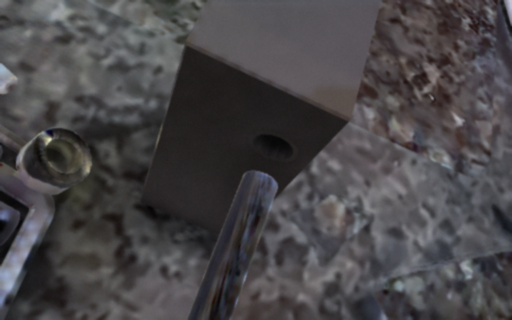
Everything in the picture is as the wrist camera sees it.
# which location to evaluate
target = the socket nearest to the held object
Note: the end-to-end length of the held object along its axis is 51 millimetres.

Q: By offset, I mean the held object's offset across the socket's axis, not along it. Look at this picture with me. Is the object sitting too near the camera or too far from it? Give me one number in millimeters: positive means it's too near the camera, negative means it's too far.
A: -2 mm

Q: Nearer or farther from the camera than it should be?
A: farther

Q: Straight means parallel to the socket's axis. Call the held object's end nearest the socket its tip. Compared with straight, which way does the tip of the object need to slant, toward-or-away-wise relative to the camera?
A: Away from the camera
